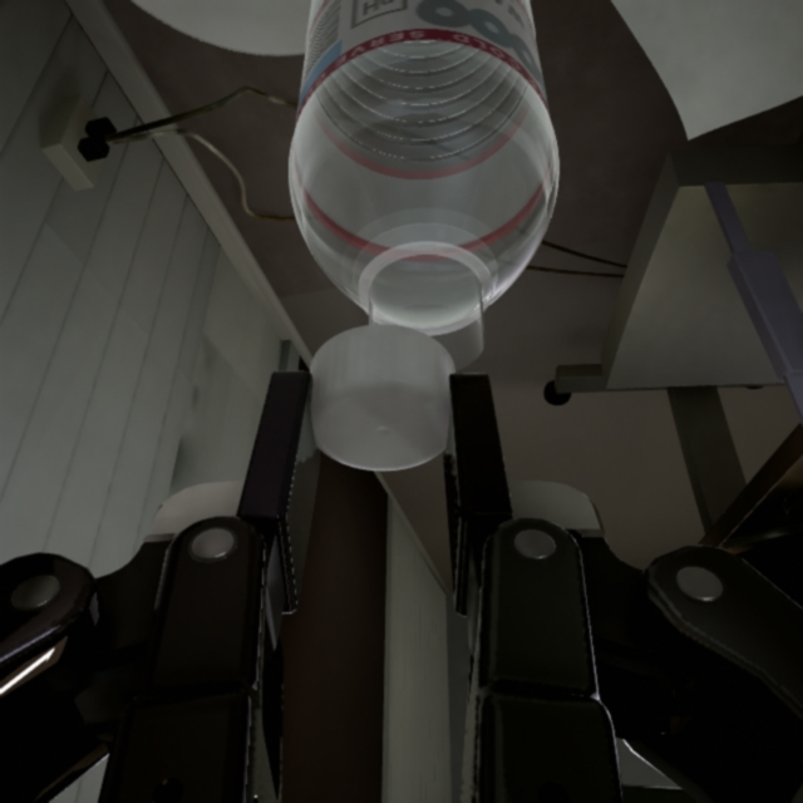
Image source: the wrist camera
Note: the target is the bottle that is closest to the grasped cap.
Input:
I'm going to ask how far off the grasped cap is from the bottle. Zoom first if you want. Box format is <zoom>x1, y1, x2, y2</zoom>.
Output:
<zoom>210, 110, 580, 480</zoom>
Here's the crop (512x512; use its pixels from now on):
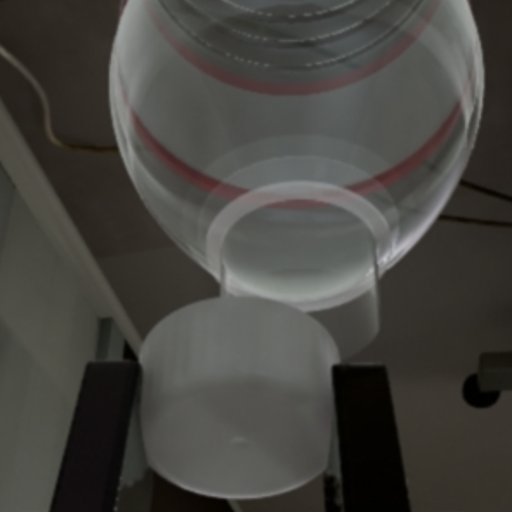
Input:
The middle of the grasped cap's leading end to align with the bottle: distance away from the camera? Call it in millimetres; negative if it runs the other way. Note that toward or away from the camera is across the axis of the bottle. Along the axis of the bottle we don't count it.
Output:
3
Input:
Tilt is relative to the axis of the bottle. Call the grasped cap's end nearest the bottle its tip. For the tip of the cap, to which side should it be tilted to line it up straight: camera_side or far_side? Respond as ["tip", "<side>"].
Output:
["tip", "camera_side"]
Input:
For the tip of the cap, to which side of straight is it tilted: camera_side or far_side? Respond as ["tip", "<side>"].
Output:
["tip", "far_side"]
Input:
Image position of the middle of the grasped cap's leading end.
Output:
(239, 369)
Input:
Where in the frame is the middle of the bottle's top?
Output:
(298, 256)
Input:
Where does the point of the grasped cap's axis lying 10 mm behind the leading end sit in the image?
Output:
(239, 426)
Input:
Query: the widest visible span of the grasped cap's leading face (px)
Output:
201 px
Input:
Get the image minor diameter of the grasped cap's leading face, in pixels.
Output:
134 px
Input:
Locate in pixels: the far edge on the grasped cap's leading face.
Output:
(242, 431)
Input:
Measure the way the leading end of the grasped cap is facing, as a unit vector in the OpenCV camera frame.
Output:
[-0.01, -0.77, 0.64]
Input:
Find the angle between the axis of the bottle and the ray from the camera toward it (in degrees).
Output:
48.1 degrees
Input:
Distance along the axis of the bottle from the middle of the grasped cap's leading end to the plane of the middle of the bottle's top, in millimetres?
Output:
24 mm
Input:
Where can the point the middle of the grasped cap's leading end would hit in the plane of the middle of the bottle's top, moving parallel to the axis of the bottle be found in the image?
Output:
(243, 240)
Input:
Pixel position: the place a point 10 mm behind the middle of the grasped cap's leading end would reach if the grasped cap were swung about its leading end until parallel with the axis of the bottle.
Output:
(238, 431)
